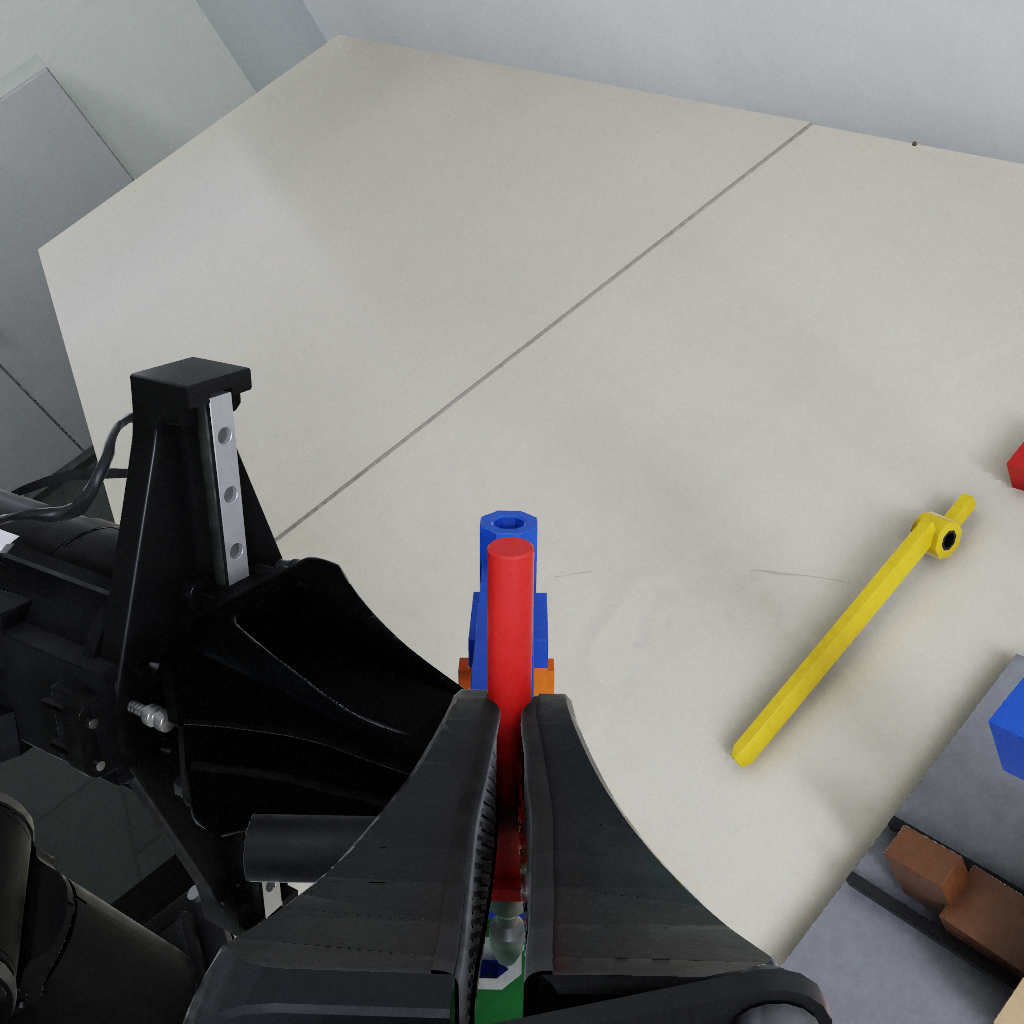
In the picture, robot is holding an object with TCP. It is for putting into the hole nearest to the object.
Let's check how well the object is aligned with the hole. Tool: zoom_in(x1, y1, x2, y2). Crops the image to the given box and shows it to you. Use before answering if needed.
zoom_in(390, 814, 600, 1024)
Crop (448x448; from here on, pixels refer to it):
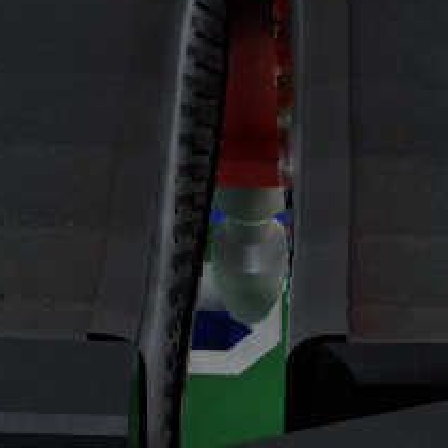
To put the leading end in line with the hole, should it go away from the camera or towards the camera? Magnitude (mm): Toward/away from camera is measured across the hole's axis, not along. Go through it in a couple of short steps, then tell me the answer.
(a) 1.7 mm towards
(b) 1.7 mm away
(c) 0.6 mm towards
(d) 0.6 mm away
Leading end at (249, 310), hole at (211, 317)
Gap along the axis ≈ 2.7 mm
Pushed straight in, it lands at (248, 335)
Its miss has a component of 17.3 px towards the camera
Scale that way ≈ 10.27 px/mm
Offset = 17.3 / 10.27 = 1.7 mm
Answer: b
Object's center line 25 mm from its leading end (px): (251, 67)
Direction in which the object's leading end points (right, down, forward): [-0.01, 0.90, 0.43]
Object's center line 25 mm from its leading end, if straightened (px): (254, 65)
